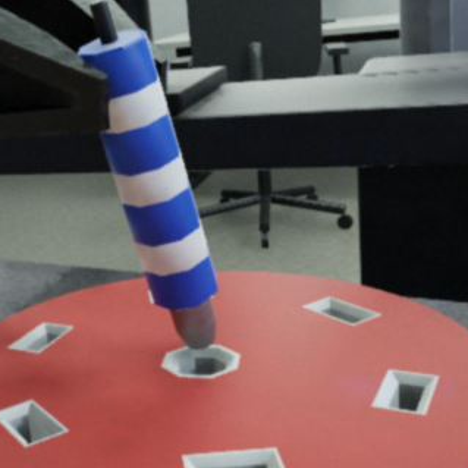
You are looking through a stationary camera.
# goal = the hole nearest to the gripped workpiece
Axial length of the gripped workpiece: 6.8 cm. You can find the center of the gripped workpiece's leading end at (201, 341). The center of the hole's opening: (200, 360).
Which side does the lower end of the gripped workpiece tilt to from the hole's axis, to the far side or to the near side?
far side

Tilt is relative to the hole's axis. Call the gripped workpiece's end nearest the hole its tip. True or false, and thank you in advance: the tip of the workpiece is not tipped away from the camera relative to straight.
False

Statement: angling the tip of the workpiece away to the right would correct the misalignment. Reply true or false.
false

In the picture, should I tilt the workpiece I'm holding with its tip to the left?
Yes

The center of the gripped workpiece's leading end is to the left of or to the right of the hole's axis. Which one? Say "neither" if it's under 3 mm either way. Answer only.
neither

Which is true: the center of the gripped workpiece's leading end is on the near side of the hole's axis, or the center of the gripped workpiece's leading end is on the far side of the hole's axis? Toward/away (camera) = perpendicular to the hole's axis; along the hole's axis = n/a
far side

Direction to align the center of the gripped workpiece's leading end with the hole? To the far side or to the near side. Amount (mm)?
5 mm to the near side
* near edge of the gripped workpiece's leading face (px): (202, 351)
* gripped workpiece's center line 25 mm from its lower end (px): (166, 228)
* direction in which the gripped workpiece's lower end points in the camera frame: [0.31, 0.89, 0.34]
